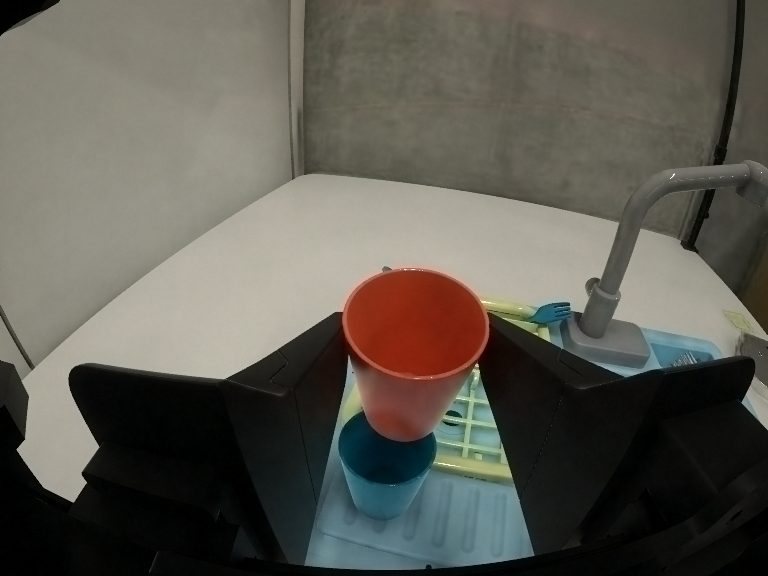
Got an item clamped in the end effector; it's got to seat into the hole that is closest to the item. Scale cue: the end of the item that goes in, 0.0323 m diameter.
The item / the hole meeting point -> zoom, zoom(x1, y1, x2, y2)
zoom(230, 220, 540, 530)
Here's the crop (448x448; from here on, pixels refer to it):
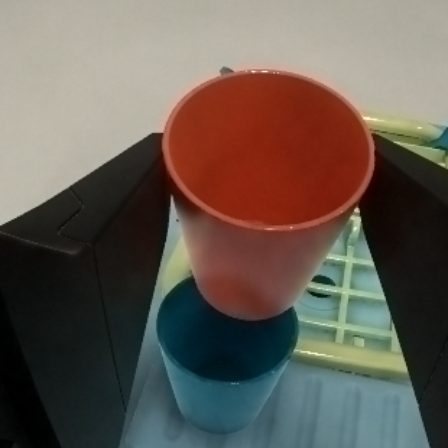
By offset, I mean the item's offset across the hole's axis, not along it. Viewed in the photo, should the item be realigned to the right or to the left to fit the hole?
Left
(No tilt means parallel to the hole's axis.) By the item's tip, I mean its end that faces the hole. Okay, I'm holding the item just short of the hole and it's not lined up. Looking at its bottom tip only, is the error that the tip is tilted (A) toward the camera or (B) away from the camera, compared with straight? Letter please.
B
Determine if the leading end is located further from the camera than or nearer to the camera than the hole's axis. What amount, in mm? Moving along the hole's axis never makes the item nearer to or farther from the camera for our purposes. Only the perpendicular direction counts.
6.8 mm further
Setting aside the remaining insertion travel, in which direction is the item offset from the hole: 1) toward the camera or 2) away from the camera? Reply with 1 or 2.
2
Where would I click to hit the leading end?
(250, 269)
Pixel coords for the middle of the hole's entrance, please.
(227, 322)
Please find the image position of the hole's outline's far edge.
(234, 271)
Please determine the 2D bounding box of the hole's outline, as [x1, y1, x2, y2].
[160, 271, 294, 381]
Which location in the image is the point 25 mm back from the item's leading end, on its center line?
(258, 219)
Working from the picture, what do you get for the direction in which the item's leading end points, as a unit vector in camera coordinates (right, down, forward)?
[-0.03, 0.72, 0.69]
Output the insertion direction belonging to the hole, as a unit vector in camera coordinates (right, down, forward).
[-0.04, 0.84, 0.54]
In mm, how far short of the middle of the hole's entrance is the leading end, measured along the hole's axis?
17.6 mm
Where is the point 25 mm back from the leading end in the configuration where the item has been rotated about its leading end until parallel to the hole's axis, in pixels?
(259, 203)
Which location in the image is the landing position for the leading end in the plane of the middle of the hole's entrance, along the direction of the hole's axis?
(245, 305)
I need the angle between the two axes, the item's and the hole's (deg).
11
